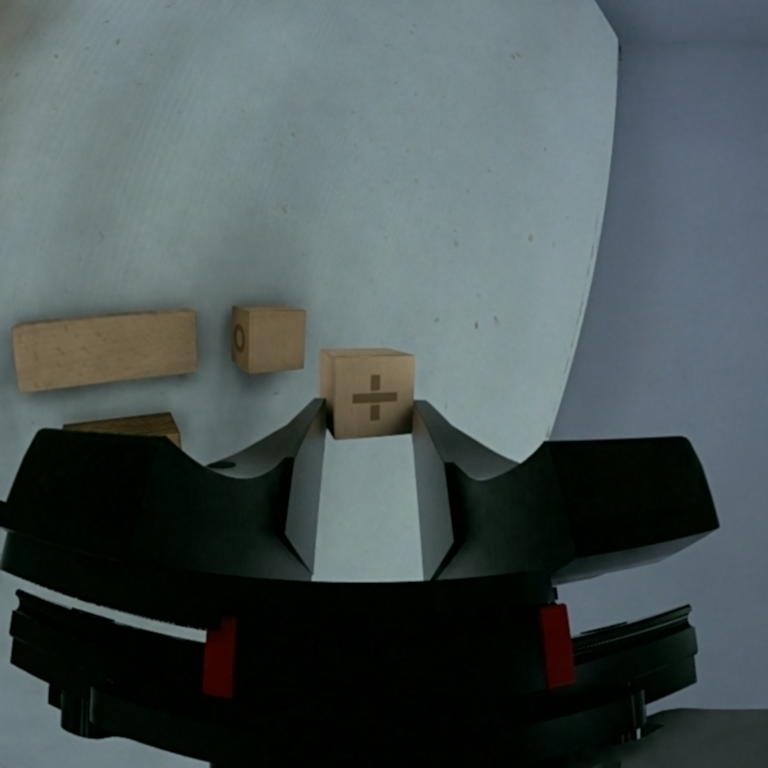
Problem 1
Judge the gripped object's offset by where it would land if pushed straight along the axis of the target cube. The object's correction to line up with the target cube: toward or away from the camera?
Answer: Toward
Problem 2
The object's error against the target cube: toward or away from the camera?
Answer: Away
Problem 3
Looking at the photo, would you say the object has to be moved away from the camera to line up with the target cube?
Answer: No
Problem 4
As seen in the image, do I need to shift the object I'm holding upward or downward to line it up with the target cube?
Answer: upward
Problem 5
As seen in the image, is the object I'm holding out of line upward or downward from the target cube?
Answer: downward
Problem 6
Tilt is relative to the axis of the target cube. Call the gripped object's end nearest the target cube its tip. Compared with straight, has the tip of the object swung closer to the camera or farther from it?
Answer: farther
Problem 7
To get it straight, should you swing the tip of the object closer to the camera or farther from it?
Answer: closer
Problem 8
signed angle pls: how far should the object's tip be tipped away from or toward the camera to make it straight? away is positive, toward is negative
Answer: -21°
